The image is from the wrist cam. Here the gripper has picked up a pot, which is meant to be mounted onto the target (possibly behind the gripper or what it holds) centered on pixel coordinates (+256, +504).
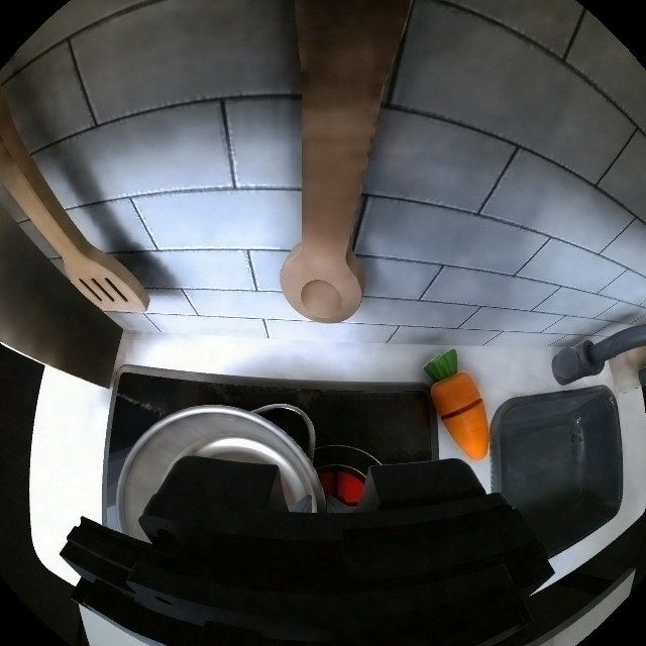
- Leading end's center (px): [234, 510]
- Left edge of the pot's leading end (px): [171, 499]
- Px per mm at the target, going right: 1.4
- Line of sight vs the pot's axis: 15 deg
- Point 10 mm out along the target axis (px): [254, 507]
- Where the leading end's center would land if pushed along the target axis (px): [239, 506]
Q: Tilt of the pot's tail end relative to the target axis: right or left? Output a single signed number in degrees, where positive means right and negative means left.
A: -3
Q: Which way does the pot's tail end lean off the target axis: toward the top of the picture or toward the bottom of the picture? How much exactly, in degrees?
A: Up, 12 deg
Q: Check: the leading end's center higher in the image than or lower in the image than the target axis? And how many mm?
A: Lower, 2.9 mm
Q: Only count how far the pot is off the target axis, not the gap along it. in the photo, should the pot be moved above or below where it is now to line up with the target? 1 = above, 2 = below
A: 1
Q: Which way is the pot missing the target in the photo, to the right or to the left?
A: It's missing it to the left.
